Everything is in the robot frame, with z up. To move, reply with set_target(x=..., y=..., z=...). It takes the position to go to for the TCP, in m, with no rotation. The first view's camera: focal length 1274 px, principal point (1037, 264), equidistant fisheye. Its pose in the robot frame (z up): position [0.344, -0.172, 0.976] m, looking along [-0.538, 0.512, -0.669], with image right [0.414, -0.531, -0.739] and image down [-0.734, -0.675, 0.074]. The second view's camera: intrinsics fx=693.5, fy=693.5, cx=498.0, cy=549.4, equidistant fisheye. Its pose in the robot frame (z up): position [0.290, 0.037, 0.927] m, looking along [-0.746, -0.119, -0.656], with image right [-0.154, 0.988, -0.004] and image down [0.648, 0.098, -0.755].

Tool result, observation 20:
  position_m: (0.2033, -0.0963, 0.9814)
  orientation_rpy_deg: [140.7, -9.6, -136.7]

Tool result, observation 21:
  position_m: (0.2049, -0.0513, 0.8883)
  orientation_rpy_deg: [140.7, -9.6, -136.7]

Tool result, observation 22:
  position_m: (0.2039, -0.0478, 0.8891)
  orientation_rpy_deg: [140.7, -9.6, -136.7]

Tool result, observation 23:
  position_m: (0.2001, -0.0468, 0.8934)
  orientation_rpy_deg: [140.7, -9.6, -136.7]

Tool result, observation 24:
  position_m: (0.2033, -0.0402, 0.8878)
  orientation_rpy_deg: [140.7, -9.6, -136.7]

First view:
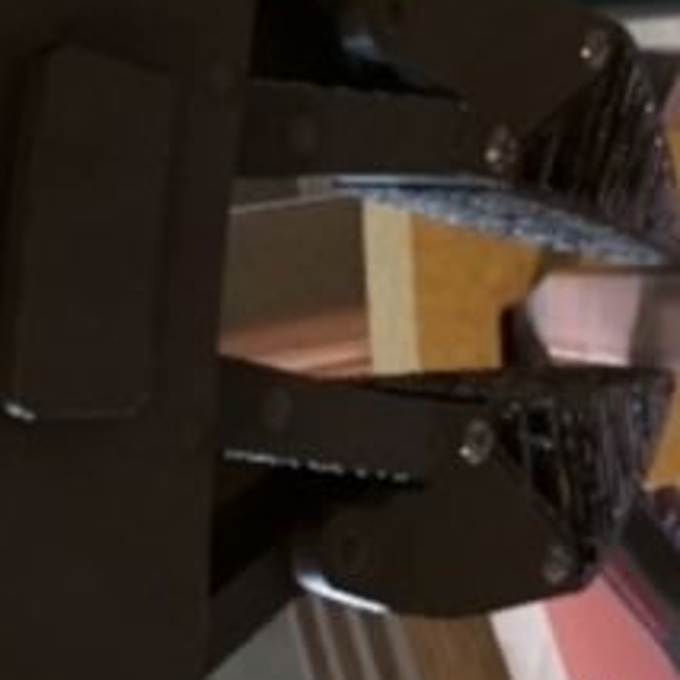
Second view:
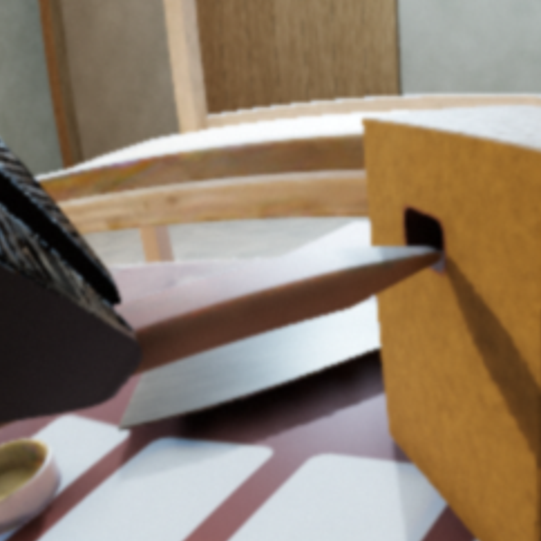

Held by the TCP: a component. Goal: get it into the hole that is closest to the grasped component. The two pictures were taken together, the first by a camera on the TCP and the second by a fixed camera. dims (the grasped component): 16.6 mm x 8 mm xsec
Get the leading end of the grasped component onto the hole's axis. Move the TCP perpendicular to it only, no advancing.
set_target(x=0.1964, y=-0.0457, z=0.8887)
